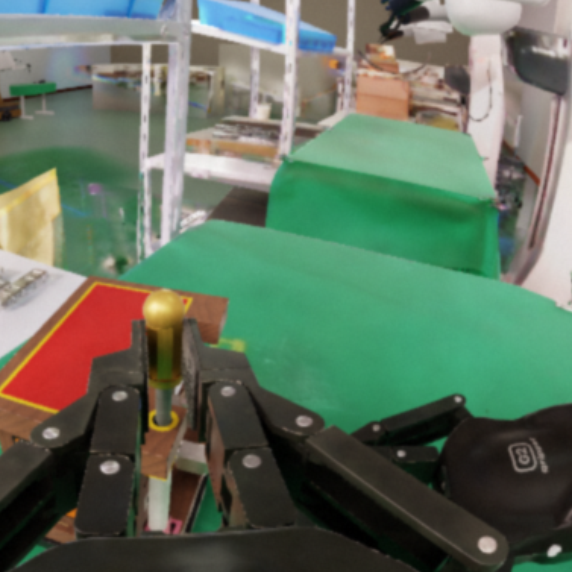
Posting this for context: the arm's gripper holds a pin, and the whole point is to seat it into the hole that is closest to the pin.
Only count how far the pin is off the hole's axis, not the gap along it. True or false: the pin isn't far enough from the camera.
True
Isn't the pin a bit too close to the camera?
Yes
